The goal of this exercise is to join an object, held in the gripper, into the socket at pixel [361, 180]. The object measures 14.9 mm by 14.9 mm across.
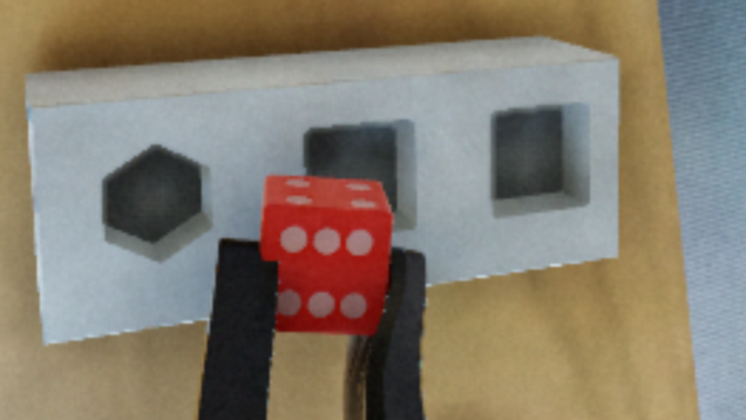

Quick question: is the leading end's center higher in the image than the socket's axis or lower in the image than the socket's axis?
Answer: lower

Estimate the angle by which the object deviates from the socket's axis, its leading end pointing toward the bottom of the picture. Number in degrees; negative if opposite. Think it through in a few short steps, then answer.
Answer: Leading end at [319, 233]
10 mm back along its center line: [322, 259]
If it were straight, that would be at [341, 257]
The difference has a component of 0.1 px toward the bottom of the picture
At about 8.14 px/mm, that's 0.1 / 8.14 = 0.0 mm
Its back end leans asin(0.0 / 10) = 0° that way
=> 0

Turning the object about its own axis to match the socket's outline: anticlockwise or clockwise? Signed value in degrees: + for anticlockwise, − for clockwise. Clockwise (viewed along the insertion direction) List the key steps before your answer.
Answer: Across its leading end, its midline runs from [260, 230] to [377, 236]
Matched to the socket, that would run from [260, 236] to [377, 229]
So it's rolled about 7° clockwise
=> 7

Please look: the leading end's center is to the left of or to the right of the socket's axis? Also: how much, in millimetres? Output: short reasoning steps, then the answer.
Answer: Leading end at [319, 233], socket at [361, 180]
Gap along the axis ≈ 16.3 mm
Pushed straight in, it lands at [288, 200]
Its miss has a component of 73.8 px to the left
Scale that way ≈ 6.8 px/mm
Offset = 73.8 / 6.8 = 10.9 mm
=> left, 10.9 mm

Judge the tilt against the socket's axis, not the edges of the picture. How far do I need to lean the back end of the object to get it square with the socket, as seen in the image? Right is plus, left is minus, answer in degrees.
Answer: 13°

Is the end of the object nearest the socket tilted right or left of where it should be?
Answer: right
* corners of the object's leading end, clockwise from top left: [265, 172], [382, 179], [371, 292], [255, 286]
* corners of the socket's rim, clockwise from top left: [303, 129], [415, 118], [417, 229], [307, 244]
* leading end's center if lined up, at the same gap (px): [399, 210]
